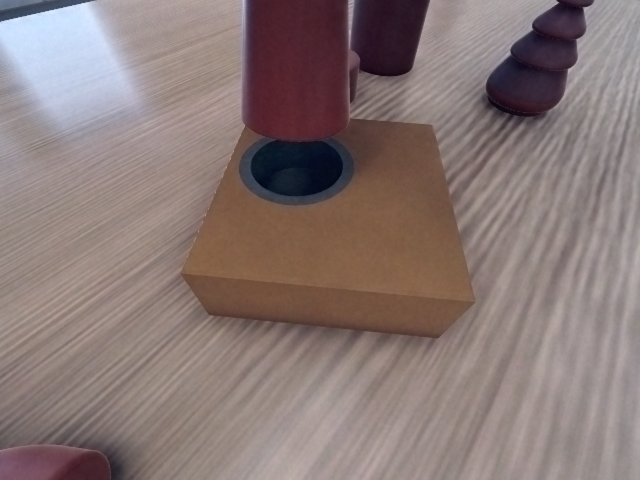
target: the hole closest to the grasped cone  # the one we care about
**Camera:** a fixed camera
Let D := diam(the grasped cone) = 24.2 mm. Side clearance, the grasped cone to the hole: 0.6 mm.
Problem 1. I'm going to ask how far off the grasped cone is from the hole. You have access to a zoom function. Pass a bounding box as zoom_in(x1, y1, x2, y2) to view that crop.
zoom_in(110, 20, 470, 380)
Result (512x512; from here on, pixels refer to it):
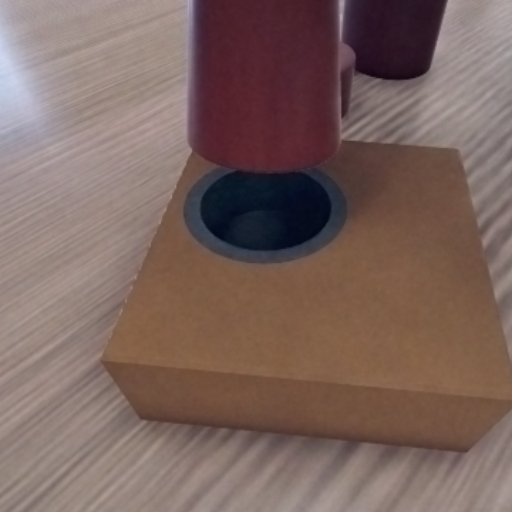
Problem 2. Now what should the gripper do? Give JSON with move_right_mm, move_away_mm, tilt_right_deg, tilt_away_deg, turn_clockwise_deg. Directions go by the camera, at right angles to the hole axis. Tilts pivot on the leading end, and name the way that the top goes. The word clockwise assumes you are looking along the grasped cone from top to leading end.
{"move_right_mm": -0.2, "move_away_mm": 3.8, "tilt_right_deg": -2, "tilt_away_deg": -7, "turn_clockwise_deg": 0}
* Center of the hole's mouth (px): [266, 204]
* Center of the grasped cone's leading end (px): [264, 137]
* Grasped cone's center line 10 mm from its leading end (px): [264, 67]
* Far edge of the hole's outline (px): [264, 165]
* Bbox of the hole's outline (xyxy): [200, 165, 331, 250]
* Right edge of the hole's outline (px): [330, 202]
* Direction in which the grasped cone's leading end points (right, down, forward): [-0.06, 0.70, 0.71]
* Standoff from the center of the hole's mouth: 16.2 mm
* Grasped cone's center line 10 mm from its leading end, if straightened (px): [261, 70]
